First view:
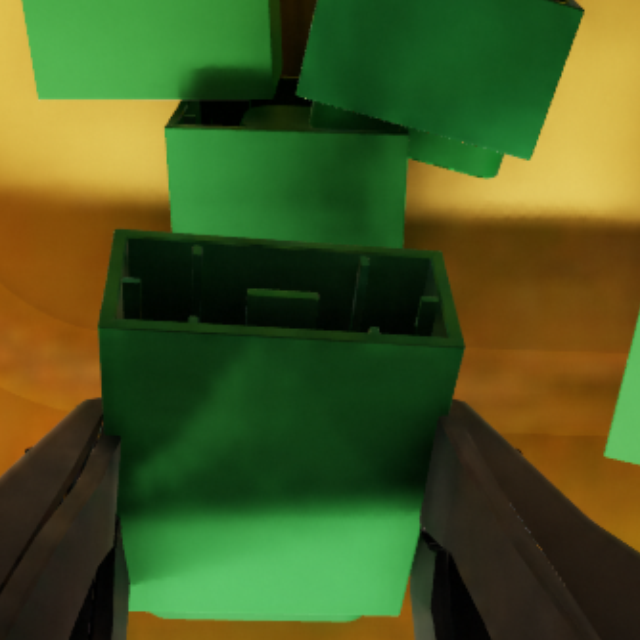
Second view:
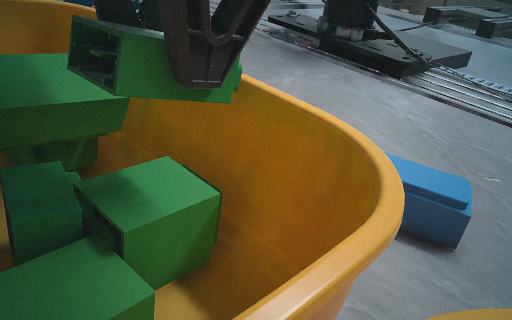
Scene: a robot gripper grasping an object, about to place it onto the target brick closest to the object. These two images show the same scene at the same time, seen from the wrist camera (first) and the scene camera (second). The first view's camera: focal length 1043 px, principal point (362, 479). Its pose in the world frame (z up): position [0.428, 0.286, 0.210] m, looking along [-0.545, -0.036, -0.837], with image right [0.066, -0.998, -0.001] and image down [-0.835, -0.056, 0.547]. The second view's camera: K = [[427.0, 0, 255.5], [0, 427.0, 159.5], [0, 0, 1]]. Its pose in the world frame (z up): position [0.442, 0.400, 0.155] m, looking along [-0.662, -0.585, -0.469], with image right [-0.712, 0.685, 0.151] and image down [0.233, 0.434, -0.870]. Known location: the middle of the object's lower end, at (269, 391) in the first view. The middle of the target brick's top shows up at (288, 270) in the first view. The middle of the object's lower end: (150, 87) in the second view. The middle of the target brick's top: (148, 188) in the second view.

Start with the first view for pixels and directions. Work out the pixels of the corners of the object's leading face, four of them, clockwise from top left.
(114, 227), (442, 249), (386, 516), (125, 508)
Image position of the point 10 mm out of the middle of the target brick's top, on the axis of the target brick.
(283, 299)
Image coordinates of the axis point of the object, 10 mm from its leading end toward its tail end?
(270, 453)
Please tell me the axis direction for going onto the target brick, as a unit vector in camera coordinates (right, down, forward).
[0.00, -0.55, 0.84]
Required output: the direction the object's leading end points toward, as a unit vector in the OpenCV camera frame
[-0.08, -0.70, 0.71]
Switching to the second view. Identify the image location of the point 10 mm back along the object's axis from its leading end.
(155, 54)
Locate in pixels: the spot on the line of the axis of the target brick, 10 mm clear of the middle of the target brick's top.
(149, 163)
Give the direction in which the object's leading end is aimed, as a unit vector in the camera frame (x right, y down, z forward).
[-0.22, 0.94, 0.28]
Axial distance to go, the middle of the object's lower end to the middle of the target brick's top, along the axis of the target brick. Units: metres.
0.0369 m
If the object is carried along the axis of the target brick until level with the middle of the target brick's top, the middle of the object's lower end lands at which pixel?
(146, 188)
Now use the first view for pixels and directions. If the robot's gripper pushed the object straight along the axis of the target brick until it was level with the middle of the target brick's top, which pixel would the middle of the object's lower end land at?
(288, 265)
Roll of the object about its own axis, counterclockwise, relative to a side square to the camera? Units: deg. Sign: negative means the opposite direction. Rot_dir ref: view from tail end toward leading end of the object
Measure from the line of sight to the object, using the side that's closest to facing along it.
-5
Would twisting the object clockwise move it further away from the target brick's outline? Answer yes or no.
Yes
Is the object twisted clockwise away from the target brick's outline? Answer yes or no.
Yes
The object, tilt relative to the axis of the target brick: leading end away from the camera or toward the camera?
Toward
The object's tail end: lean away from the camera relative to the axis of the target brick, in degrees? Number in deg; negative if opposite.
10
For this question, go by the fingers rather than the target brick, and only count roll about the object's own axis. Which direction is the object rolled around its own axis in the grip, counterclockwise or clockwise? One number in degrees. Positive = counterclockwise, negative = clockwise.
-2
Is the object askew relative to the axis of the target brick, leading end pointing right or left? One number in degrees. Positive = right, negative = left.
-7
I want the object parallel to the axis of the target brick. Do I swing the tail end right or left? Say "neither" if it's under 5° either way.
Left
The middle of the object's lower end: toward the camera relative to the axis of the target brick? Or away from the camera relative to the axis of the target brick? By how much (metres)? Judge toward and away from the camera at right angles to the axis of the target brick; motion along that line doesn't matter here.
0.0007 m toward
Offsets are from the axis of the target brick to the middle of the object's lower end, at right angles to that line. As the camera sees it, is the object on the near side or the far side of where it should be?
the near side
